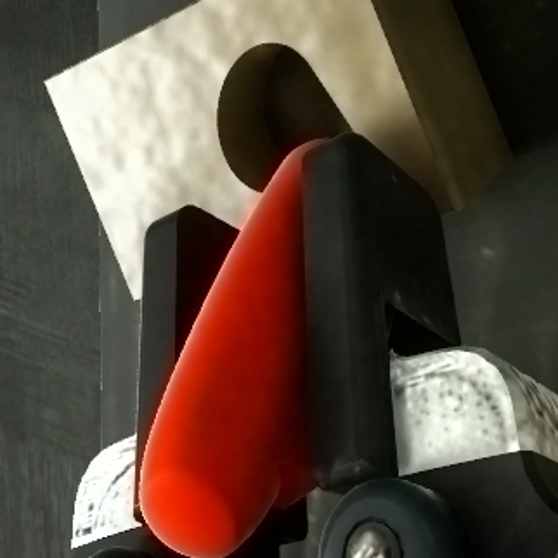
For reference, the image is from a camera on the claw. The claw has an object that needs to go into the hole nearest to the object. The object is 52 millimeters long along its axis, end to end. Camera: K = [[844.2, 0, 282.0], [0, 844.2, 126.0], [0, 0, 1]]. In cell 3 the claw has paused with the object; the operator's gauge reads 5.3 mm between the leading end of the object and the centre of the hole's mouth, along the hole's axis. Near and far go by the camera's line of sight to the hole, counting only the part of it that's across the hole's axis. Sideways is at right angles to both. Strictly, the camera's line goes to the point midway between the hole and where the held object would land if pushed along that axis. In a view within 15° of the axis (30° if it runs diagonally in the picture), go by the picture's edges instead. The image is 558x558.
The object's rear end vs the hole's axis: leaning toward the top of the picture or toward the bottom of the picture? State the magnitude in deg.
Down, 19°
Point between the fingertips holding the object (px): (291, 211)
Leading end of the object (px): (341, 204)
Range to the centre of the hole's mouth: 12.5 cm
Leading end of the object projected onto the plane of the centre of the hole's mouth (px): (357, 193)
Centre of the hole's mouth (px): (278, 123)
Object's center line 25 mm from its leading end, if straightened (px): (248, 270)

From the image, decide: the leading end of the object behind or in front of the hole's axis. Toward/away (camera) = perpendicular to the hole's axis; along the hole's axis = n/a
In front
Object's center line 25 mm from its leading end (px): (288, 327)
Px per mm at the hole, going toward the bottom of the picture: 6.7
